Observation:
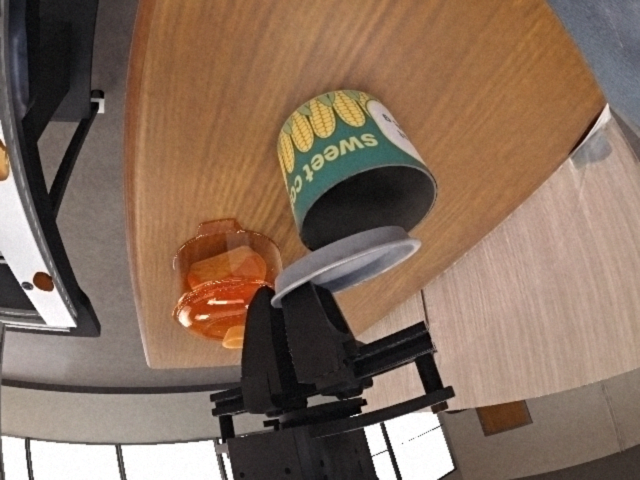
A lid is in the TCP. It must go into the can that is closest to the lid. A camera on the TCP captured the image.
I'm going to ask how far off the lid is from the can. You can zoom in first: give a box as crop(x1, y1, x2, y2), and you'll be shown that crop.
crop(130, 40, 460, 370)
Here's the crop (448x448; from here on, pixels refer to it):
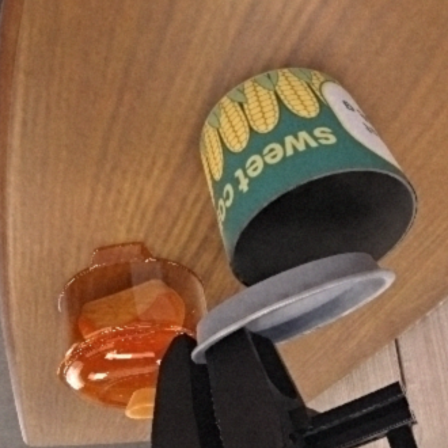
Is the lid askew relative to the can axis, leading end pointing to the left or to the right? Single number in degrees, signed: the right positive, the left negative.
-3
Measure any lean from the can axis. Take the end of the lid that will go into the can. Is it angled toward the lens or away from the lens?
Toward the lens
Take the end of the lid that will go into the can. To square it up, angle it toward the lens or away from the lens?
Away from the lens
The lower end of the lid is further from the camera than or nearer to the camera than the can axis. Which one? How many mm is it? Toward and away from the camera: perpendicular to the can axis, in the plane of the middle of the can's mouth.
Further, 1.6 mm
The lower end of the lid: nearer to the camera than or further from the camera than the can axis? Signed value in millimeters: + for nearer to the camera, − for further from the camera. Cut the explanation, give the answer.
-1.6
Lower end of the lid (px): (286, 298)
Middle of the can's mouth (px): (327, 240)
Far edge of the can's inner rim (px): (338, 282)
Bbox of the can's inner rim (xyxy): [232, 169, 412, 293]
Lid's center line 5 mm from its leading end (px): (292, 312)
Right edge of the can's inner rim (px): (413, 206)
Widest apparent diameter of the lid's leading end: 192 px
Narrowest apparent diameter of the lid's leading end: 43 px
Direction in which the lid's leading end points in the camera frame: [-0.36, -0.88, 0.30]
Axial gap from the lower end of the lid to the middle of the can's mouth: 13.7 mm
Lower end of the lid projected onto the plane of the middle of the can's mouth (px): (274, 263)
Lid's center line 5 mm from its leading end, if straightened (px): (290, 312)
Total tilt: 15°
